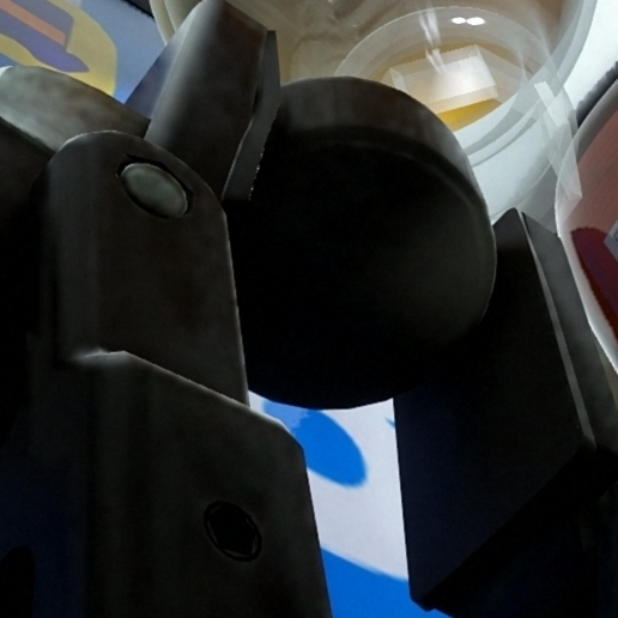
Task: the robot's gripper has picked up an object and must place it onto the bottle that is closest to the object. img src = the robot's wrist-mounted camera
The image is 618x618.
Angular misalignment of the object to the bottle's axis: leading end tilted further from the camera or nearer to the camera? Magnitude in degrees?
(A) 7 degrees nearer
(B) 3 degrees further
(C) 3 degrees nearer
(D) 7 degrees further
D
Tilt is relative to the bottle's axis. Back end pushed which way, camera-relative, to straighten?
Away from the camera.
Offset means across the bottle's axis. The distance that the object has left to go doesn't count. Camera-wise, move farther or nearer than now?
Farther
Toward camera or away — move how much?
4.7 mm away from the camera.
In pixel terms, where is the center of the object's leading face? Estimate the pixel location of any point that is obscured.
(329,217)
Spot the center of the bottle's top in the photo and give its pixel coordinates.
(472,191)
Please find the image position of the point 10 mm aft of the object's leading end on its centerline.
(338,263)
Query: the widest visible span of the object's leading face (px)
304
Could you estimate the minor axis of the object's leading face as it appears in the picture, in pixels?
271
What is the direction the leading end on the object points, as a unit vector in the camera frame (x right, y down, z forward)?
[-0.18, -0.36, 0.91]
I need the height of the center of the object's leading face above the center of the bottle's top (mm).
3.9
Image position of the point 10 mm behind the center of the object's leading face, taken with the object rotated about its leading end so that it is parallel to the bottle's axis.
(341,274)
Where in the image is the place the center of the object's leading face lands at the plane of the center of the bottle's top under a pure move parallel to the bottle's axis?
(324,197)
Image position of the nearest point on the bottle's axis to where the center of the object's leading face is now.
(480,211)
